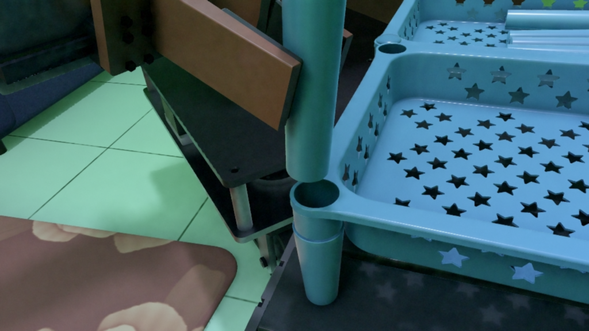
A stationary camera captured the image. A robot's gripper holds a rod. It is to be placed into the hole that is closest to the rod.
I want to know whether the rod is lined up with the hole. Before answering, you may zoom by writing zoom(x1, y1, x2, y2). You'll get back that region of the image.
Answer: zoom(220, 10, 440, 230)
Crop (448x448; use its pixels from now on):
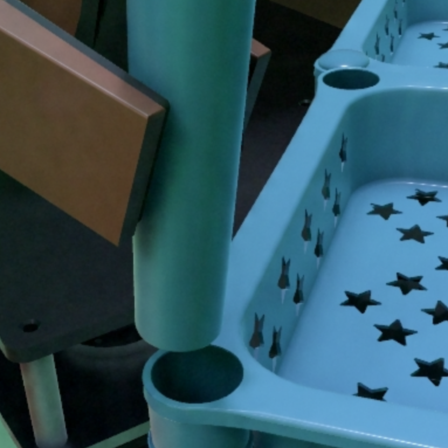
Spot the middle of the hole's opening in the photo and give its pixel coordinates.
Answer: (197, 371)
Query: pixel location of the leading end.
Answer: (178, 326)
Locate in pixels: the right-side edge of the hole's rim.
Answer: (243, 368)
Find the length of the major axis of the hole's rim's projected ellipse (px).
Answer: 93 px
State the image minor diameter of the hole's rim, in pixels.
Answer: 59 px
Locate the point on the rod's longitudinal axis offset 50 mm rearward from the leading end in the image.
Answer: (187, 95)
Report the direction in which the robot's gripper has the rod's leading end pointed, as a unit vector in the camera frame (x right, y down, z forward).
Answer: [-0.01, 0.77, 0.64]
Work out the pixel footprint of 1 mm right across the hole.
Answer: 4.8
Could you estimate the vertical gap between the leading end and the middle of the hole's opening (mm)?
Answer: 12.8 mm
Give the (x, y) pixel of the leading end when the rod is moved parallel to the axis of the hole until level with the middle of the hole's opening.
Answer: (182, 374)
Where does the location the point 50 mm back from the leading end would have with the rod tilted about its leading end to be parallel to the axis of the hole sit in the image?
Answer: (162, 88)
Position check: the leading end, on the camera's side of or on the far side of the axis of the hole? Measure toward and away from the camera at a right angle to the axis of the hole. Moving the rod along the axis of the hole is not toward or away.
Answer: Camera's side
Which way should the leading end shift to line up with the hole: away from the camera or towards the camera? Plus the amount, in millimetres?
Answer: Away, 0.7 mm
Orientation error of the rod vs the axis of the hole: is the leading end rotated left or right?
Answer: Left
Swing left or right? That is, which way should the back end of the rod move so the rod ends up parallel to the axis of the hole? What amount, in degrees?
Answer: Left, 5°
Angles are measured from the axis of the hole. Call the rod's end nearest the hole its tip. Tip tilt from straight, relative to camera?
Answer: 4° away from the camera.
